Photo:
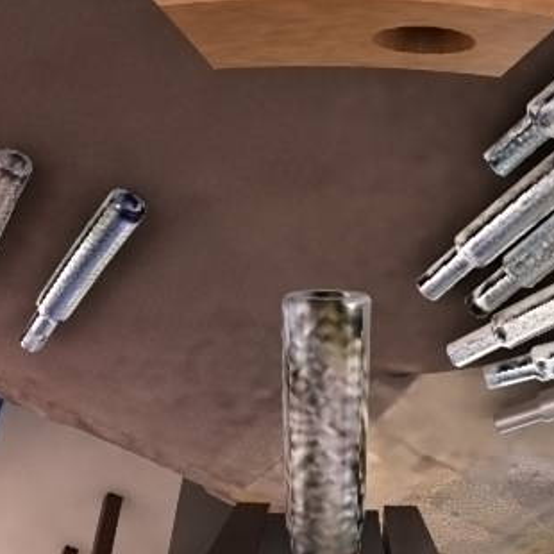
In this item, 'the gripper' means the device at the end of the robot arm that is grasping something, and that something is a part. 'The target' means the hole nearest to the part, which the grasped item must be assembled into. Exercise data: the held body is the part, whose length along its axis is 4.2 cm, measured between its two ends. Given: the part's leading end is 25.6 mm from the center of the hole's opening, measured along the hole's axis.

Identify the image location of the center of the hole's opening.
(424, 41)

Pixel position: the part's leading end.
(326, 294)

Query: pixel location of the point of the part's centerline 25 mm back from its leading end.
(325, 519)

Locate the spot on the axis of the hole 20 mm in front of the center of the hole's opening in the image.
(416, 242)

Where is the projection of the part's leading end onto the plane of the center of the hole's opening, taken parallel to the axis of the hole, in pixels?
(333, 45)

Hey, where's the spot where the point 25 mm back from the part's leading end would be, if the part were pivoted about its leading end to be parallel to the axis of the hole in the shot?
(324, 520)

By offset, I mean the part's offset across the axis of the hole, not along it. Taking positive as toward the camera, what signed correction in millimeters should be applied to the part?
+3 mm

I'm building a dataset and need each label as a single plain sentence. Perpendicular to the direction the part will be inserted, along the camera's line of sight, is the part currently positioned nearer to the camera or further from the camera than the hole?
It is positioned further from the camera.
